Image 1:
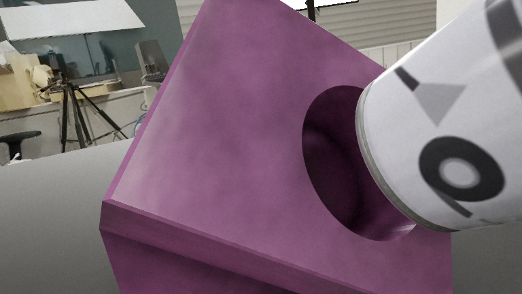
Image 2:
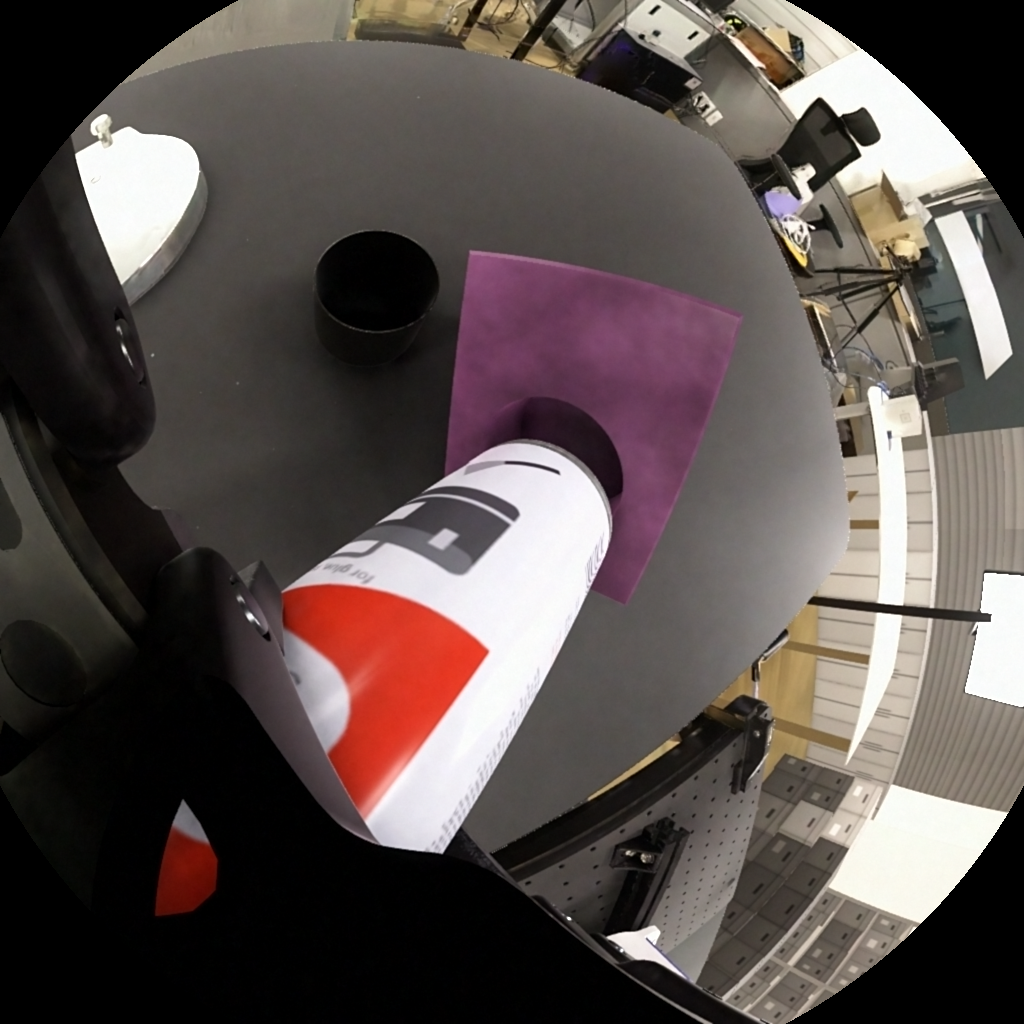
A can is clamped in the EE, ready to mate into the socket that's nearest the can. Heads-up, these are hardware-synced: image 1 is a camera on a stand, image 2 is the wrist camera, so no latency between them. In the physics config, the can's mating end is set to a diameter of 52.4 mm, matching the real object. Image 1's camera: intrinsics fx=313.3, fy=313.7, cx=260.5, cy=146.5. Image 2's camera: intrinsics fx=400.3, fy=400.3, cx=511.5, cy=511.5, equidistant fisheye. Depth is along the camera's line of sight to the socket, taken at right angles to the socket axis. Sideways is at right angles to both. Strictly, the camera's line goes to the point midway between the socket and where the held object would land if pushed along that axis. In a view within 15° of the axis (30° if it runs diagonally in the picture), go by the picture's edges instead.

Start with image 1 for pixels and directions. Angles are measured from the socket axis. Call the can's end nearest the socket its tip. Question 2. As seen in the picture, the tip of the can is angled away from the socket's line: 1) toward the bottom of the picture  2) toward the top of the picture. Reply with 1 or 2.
1

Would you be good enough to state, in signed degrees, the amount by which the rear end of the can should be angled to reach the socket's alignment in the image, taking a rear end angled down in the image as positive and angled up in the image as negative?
+4°
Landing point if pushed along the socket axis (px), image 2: (548, 500)

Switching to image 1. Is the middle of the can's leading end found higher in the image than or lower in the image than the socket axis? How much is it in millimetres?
Lower, 3.3 mm
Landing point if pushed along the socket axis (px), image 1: (390, 159)
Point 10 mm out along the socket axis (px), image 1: (393, 147)
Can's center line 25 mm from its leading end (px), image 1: (503, 111)
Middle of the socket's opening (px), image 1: (369, 157)
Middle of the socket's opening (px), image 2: (545, 474)
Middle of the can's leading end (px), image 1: (420, 148)
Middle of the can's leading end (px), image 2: (534, 515)

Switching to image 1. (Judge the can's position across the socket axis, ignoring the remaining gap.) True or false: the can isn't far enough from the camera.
False

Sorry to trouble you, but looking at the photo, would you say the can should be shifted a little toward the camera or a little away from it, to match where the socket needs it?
toward
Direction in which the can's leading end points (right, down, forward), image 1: [-0.41, 0.38, 0.83]
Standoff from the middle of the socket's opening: 12.0 mm
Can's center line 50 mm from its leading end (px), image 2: (453, 608)
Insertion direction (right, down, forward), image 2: [0.47, -0.45, 0.76]
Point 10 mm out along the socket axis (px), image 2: (533, 486)

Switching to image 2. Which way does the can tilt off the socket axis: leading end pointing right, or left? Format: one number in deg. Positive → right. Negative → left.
-1
